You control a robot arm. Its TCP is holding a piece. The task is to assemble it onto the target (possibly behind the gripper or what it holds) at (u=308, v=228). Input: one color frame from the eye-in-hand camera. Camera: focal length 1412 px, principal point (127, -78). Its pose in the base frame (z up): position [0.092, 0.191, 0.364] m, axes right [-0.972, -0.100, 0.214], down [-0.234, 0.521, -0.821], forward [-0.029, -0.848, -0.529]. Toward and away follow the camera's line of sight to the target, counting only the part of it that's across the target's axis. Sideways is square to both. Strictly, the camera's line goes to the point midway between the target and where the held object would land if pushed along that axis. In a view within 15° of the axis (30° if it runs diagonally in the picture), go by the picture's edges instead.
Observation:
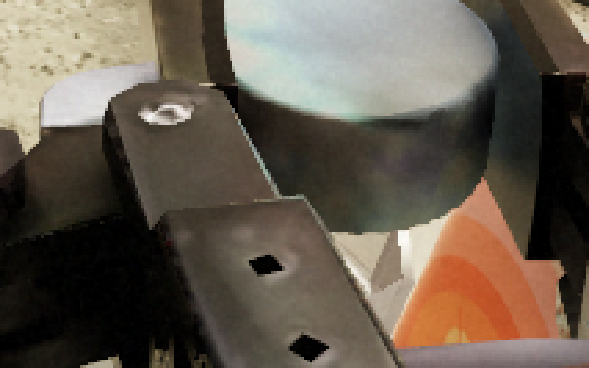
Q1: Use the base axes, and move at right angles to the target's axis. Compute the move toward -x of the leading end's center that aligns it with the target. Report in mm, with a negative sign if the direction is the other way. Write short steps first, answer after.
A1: Move to the right ≈ 0.3 mm, along [-0.96, 0.26, 0.00]
Move further from the camera ≈ -0.3 mm, along [-0.26, -0.96, 0.00]
x: 0.3 × -0.96 + -0.3 × -0.26 = -0.2 mm
So: +0.2
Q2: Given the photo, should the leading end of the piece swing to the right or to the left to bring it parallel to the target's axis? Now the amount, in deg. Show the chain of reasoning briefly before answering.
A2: Leading end at (339, 141)
10 mm back along its center line: (346, 68)
If it were straight, that would be at (366, 74)
The difference has a component of 21.3 px to the left
At about 9.28 px/mm, that's 21.3 / 9.28 = 2.3 mm
Its top leans asin(2.3 / 10) = 13° that way, so its leading end points to the right
So: 13° left
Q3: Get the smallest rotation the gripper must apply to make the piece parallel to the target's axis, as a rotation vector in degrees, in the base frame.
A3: [-3, -13, 0]
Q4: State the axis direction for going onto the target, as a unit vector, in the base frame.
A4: [0.00, 0.00, -1.00]
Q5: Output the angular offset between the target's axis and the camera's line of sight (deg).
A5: 49
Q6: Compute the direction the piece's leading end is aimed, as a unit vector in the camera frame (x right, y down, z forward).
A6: [0.00, 0.88, 0.47]
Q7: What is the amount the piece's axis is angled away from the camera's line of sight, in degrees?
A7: 54
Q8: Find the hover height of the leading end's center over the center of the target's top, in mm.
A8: 13.4
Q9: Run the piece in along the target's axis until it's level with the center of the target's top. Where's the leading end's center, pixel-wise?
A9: (306, 225)
